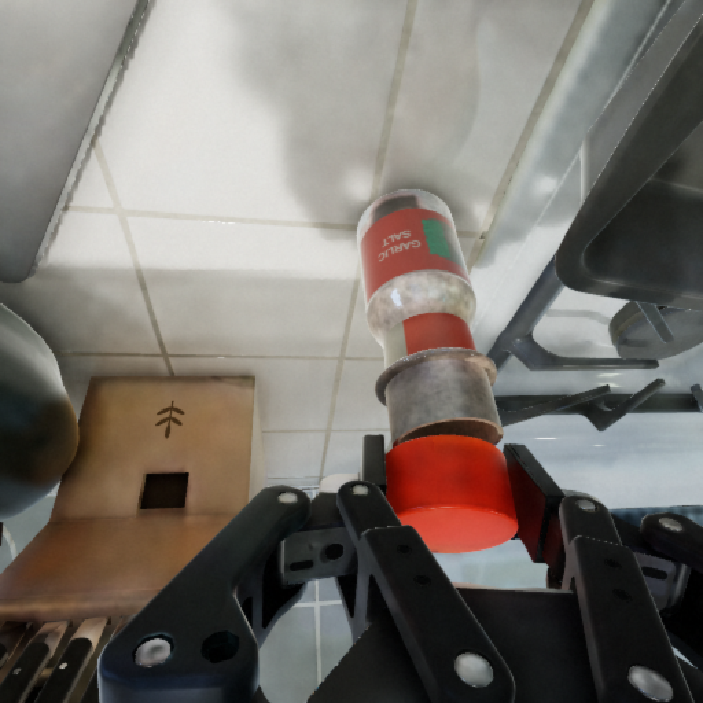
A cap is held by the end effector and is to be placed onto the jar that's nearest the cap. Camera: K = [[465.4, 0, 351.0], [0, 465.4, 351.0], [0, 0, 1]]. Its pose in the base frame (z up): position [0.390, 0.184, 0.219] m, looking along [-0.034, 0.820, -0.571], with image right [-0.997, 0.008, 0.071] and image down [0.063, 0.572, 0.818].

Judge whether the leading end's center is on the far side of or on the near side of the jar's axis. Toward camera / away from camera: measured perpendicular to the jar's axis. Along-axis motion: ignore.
Far side
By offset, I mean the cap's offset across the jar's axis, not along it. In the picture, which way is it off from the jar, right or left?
left
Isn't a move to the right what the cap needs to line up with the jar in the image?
Yes
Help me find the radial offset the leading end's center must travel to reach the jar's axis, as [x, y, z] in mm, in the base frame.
[-1.4, -8.0, 0.0]
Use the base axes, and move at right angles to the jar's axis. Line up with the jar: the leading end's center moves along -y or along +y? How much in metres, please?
0.0080 m -y
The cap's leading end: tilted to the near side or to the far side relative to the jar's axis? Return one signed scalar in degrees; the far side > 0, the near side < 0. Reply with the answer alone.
6.4
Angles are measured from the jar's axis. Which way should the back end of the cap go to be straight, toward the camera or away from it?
Away from the camera, by 6.4°.
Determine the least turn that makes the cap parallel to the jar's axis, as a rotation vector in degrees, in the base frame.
[-5, -6, 0]
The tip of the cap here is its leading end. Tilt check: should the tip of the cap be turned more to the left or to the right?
left
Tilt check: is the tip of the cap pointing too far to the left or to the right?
right
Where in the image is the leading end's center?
[442, 465]
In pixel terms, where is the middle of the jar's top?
[447, 442]
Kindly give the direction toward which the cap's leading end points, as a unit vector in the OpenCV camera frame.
[0.04, -0.77, 0.64]
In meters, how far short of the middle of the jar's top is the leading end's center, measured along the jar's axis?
0.0047 m
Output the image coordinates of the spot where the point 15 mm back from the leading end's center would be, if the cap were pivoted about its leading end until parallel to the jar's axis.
[450, 508]
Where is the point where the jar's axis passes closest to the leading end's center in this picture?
[449, 455]
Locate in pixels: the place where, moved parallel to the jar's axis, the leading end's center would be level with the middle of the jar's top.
[439, 452]
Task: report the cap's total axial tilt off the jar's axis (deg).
8.1
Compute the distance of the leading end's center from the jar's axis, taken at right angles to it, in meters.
0.0081
